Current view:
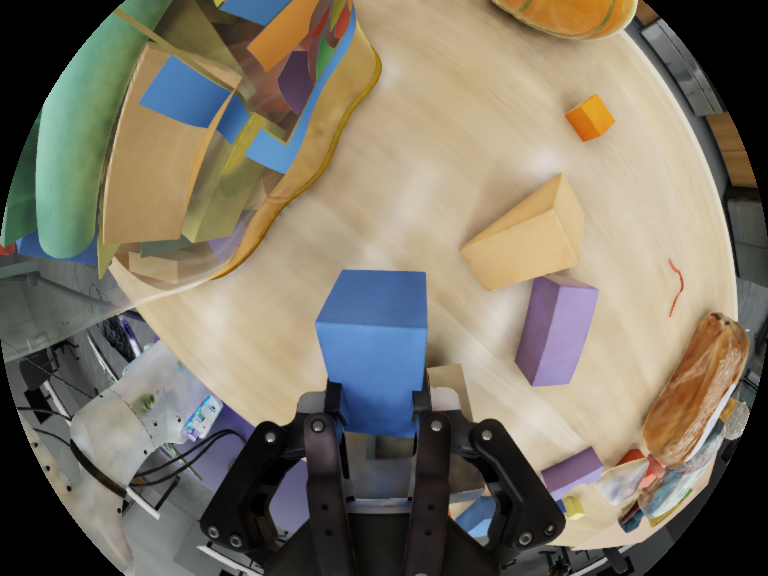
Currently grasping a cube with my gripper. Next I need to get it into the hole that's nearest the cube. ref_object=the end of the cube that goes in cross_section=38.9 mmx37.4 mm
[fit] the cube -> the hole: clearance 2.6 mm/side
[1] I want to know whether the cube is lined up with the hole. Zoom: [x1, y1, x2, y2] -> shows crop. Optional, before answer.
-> [230, 260, 500, 530]
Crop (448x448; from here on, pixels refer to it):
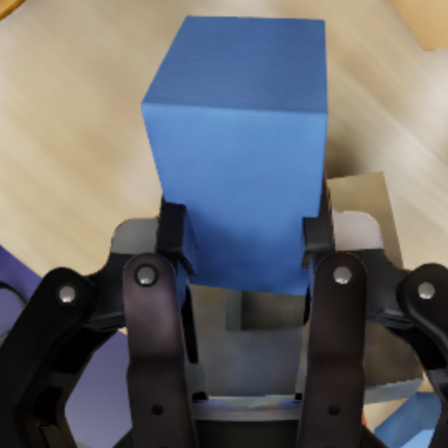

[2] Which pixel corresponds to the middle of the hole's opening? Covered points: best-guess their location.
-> (285, 272)

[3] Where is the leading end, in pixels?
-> (254, 242)

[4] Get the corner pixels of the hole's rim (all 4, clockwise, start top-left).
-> (229, 227), (337, 215), (350, 322), (224, 331)

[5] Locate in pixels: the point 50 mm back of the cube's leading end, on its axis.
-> (247, 136)

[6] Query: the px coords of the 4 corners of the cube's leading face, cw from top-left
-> (211, 195), (311, 201), (307, 296), (188, 285)

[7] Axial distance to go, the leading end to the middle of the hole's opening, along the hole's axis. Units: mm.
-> 17.5 mm

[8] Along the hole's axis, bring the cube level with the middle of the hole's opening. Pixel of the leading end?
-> (264, 264)

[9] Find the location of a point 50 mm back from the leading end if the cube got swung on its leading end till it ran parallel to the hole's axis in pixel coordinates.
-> (216, 149)

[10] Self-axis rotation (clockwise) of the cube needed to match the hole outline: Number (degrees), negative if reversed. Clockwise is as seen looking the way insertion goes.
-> -6

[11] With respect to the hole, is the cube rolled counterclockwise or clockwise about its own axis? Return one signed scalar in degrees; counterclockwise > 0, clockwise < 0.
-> -6

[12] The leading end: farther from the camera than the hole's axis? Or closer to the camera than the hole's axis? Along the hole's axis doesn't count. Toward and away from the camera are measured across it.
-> Farther

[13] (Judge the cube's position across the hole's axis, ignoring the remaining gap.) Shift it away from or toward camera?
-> Toward

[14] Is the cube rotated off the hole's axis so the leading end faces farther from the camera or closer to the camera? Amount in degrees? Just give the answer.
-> Closer, 1 deg

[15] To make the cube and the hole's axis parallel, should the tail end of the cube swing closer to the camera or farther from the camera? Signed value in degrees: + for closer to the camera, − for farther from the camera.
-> 1

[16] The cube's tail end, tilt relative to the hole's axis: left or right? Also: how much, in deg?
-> Right, 10 deg

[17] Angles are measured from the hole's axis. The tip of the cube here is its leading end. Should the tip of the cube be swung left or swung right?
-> It should be swung right.

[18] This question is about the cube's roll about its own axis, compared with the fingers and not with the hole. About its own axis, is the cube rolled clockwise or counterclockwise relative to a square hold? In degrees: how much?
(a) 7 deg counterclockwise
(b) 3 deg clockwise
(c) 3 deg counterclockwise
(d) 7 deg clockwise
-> d

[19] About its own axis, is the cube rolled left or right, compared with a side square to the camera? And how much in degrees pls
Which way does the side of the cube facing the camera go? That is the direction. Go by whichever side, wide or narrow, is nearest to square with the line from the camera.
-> Left, 10 deg

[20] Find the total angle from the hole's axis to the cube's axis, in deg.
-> 10 deg
